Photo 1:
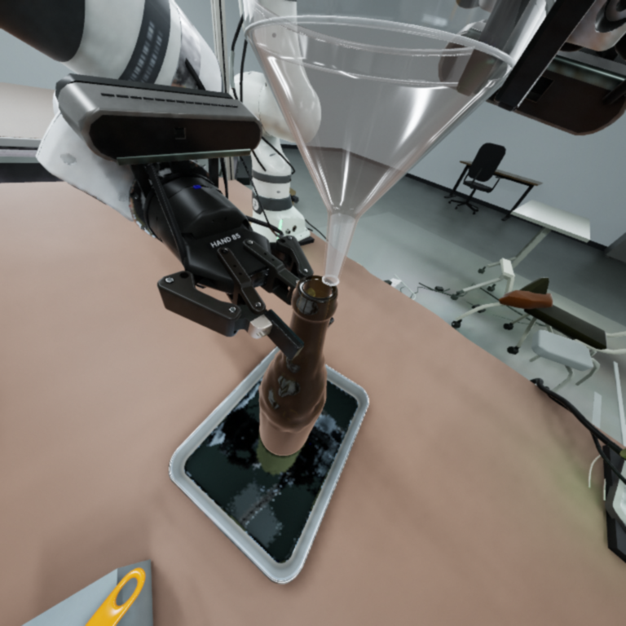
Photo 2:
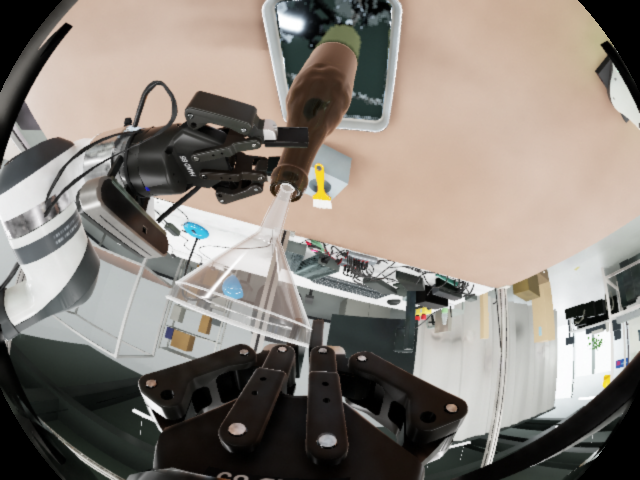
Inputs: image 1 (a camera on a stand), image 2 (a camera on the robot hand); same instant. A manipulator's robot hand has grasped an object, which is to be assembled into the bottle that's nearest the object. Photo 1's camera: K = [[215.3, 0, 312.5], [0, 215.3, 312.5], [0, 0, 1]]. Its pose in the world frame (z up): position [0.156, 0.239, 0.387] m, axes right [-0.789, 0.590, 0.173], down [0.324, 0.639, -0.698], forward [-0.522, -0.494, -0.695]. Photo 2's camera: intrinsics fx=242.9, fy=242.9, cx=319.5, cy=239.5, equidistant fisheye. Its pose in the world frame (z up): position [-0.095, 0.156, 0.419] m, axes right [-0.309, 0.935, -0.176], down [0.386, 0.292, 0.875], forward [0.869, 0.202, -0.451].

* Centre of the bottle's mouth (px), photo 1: (317, 287)
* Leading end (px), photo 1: (330, 281)
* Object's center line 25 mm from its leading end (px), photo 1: (336, 247)
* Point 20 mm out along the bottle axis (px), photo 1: (324, 262)
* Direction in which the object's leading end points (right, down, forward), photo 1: [-0.11, 0.72, 0.68]
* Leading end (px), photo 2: (287, 187)
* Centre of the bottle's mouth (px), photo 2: (285, 192)
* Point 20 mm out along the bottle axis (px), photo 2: (279, 211)
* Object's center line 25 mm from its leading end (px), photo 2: (277, 212)
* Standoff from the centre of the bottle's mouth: 2 mm
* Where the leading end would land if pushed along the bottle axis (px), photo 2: (288, 185)
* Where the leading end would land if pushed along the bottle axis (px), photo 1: (329, 283)
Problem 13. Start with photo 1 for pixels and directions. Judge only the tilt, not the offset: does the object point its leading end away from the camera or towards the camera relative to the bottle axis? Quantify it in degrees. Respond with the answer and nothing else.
0.7 degrees towards
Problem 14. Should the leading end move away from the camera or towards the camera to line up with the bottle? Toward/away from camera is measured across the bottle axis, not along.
Towards
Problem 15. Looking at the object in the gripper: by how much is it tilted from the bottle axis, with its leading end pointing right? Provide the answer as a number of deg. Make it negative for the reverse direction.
4.0
